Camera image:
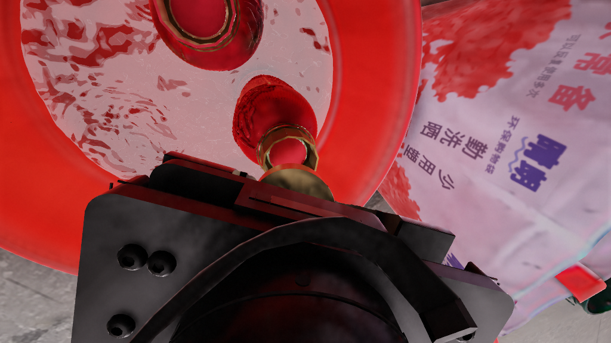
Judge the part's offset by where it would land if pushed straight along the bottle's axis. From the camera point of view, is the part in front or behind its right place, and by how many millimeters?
Behind, 6 mm
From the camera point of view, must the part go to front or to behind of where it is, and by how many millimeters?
To front, 6 mm
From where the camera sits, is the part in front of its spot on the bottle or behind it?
behind
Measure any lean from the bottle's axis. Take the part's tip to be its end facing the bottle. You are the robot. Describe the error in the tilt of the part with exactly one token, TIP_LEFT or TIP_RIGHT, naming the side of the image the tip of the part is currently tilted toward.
TIP_RIGHT
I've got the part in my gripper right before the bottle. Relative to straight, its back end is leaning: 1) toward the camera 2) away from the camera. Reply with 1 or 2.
1
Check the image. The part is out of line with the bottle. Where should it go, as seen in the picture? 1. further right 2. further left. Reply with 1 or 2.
1
